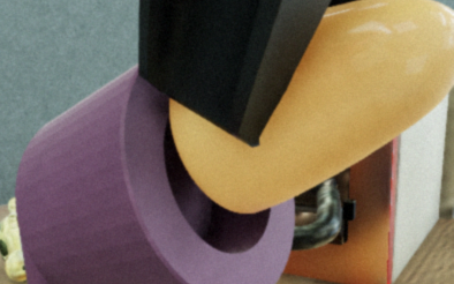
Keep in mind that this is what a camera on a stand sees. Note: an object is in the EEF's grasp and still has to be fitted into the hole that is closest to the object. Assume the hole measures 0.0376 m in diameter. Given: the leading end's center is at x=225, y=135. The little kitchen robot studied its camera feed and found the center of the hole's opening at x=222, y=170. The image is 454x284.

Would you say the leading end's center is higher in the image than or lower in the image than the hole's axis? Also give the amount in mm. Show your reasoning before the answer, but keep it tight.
Leading end at x=225, y=135, hole at x=222, y=170
Gap along the axis ≈ 1.8 mm
Pushed straight in, it lands at x=219, y=138
Its miss has a component of 31.6 px toward the top of the picture
Scale that way ≈ 4.42 px/mm
Offset = 31.6 / 4.42 = 7.1 mm
Final answer: Higher, 7.1 mm
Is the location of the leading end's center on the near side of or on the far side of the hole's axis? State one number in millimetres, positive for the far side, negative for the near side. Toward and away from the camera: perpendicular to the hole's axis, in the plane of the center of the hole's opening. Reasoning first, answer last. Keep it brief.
Leading end at x=225, y=135, hole at x=222, y=170
Gap along the axis ≈ 1.8 mm
Pushed straight in, it lands at x=219, y=138
Its miss has a component of 7.6 px to the far side
Scale that way ≈ 2.55 px/mm
Offset = 7.6 / 2.55 = 3.0 mm
Final answer: 3.0
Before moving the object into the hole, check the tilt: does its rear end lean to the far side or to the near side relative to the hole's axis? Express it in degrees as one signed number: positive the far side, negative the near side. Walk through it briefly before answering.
If it were straight, the object would be seen about 58° from end-on
It's seen about 54° from end-on
Its rear end leans 58 - 54 = 4° to the near side, so its leading end points to the far side
Final answer: -4
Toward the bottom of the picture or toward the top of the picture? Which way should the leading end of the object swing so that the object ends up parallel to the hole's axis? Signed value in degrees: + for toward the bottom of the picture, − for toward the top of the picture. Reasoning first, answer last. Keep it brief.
Leading end at x=225, y=135
30 mm back along its center line: x=360, y=74
If it were straight, that would be at x=367, y=78
The difference has a component of 6.0 px toward the top of the picture
At about 5.76 px/mm, that's 6.0 / 5.76 = 1.0 mm
Its rear end leans asin(1.0 / 30) = 2° that way, so its leading end points toward the bottom of the picture
Final answer: -2
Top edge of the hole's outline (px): x=194, y=91
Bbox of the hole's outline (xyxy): [163, 91, 270, 253]
